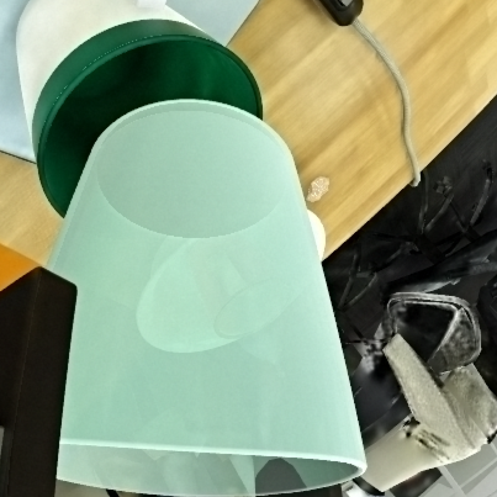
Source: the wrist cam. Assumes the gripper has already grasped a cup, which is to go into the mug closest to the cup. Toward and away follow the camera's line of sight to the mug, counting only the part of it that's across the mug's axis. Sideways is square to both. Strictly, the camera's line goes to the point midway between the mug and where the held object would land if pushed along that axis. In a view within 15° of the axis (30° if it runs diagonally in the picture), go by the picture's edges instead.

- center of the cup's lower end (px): [191, 176]
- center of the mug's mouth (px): [158, 149]
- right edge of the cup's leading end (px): [289, 148]
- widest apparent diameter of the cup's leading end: 203 px
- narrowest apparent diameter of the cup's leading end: 138 px
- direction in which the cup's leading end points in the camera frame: [0.04, -0.73, 0.68]
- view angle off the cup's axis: 48 degrees
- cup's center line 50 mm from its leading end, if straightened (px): [282, 306]
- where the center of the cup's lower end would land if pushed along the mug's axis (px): [171, 147]
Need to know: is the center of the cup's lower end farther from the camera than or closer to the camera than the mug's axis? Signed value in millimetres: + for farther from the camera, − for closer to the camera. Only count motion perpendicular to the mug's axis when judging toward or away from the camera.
+1.9
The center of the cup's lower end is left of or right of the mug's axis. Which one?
right
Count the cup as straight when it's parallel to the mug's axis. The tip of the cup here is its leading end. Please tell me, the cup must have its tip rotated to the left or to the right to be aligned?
To the left.
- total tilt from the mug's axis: 27 degrees
